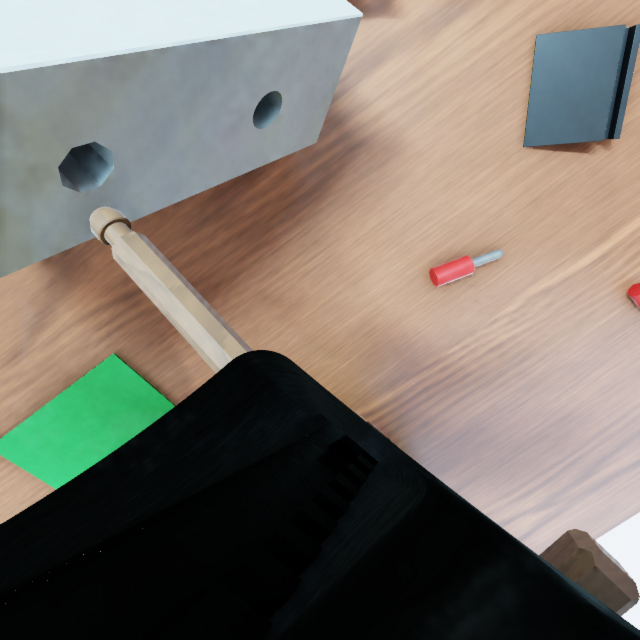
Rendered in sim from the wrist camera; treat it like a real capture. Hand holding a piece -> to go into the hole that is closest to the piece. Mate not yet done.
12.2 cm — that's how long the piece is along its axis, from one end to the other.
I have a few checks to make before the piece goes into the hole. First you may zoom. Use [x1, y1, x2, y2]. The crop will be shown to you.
[0, 80, 280, 360]
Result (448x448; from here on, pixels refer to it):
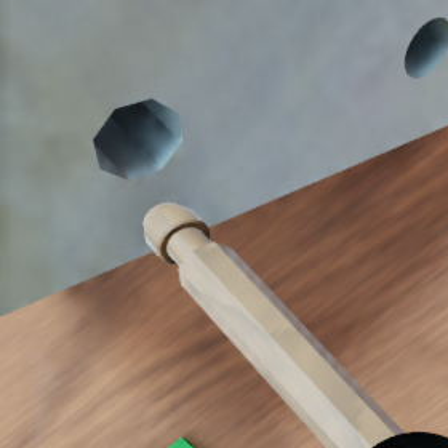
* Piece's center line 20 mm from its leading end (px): (242, 305)
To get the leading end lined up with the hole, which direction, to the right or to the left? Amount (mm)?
6 mm right
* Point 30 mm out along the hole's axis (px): (264, 265)
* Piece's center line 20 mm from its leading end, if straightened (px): (250, 308)
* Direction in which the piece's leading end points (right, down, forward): [-0.69, -0.68, 0.25]
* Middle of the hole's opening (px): (140, 141)
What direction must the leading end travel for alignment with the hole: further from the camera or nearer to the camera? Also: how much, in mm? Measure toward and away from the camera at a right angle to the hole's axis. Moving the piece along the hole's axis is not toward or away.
4 mm further
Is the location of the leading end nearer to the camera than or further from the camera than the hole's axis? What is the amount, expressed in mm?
4 mm nearer
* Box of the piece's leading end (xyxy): [138, 198, 185, 237]
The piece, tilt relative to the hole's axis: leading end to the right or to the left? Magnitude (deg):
1° right
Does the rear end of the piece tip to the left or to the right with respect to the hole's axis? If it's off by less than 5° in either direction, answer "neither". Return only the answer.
neither
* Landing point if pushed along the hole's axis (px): (96, 150)
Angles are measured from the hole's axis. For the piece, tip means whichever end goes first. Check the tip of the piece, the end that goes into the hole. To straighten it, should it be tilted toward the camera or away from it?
Toward the camera
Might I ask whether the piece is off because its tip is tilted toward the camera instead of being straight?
No
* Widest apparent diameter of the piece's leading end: 49 px
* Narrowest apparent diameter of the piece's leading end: 36 px
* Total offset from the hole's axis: 7 mm
